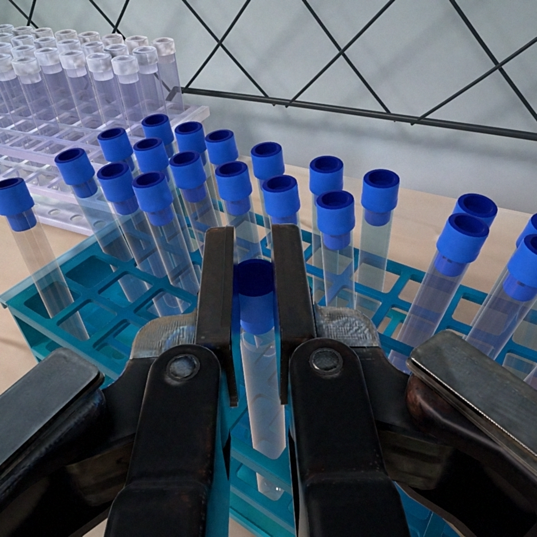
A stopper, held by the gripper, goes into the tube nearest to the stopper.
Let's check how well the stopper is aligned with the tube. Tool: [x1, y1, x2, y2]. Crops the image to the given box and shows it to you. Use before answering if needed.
[200, 260, 310, 370]
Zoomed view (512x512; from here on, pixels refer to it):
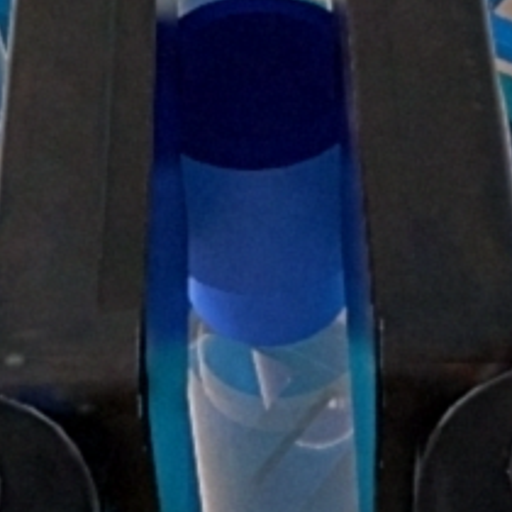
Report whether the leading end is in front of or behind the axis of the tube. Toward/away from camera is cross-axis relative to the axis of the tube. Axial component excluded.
behind
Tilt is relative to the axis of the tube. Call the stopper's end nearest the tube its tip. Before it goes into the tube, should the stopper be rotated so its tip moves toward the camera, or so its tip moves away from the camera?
It should be rotated so its tip moves toward the camera.
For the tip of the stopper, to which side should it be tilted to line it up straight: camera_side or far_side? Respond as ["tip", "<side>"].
["tip", "camera_side"]
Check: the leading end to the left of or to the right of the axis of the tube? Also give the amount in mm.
left, 0.3 mm
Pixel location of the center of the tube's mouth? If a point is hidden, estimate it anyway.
(281, 334)
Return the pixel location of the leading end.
(271, 288)
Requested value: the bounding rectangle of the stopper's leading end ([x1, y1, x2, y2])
[188, 223, 354, 356]
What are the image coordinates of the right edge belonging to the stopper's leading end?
(354, 281)
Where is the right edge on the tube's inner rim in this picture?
(364, 327)
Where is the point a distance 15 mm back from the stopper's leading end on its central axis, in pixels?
(259, 123)
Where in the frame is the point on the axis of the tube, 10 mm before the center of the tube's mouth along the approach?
(271, 216)
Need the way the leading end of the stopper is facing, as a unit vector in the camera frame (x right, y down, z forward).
[0.03, 0.69, 0.73]
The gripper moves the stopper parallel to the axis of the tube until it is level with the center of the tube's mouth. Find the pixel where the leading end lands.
(272, 301)
